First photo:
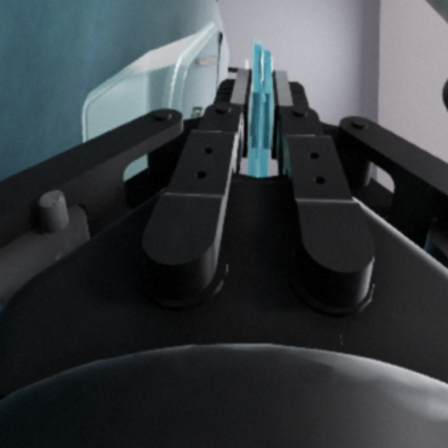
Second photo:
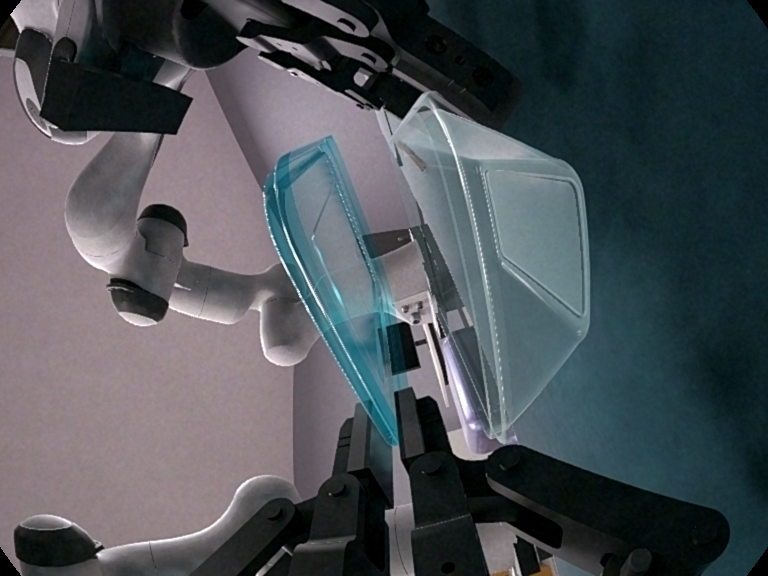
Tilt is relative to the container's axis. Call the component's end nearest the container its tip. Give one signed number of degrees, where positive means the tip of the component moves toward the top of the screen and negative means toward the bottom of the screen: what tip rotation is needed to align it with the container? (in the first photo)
2
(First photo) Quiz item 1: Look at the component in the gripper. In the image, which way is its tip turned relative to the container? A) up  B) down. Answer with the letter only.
B
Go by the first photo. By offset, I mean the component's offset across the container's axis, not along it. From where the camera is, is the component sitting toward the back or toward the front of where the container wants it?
back
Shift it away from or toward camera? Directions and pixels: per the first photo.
Toward
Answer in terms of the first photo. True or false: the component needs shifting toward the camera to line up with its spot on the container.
True
